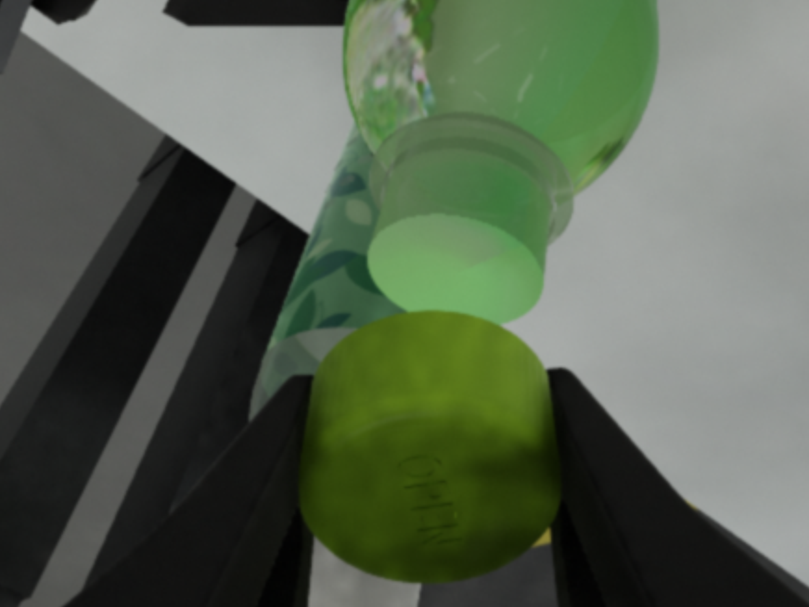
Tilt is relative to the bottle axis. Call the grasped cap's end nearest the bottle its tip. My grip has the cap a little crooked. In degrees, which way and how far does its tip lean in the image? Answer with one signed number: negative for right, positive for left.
8.0°

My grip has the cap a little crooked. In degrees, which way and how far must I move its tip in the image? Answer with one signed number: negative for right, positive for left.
-8.0°

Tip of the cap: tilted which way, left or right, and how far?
8.0° to the left

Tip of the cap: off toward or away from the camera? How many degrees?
Away, 14.1°

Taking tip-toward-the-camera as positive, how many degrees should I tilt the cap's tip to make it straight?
14.1 degrees

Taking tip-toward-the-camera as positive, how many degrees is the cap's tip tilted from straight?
-14.1 degrees
